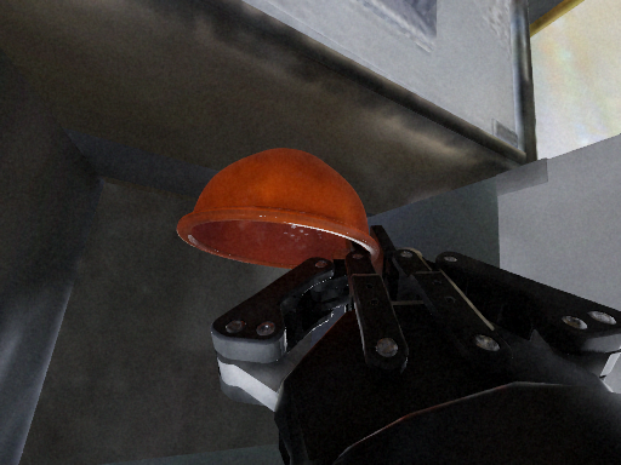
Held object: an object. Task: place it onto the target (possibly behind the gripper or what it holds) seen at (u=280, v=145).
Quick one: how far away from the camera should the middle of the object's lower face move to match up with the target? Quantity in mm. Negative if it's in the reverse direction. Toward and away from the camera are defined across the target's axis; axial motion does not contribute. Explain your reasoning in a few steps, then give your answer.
Leading end at [291, 170], target at [280, 145]
Gap along the axis ≈ 19.9 mm
Pushed straight on, it lands at [295, 141]
Its miss has a component of 6.6 px closer to the camera
Scale that way ≈ 0.79 px/mm
Offset = 6.6 / 0.79 = 8.4 mm
=> +8.4
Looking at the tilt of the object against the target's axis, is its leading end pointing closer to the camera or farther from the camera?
farther
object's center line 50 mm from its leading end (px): [280, 246]
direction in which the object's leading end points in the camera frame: [0.09, -0.95, 0.30]
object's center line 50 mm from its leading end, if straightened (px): [279, 248]
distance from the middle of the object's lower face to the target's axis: 12.3 mm
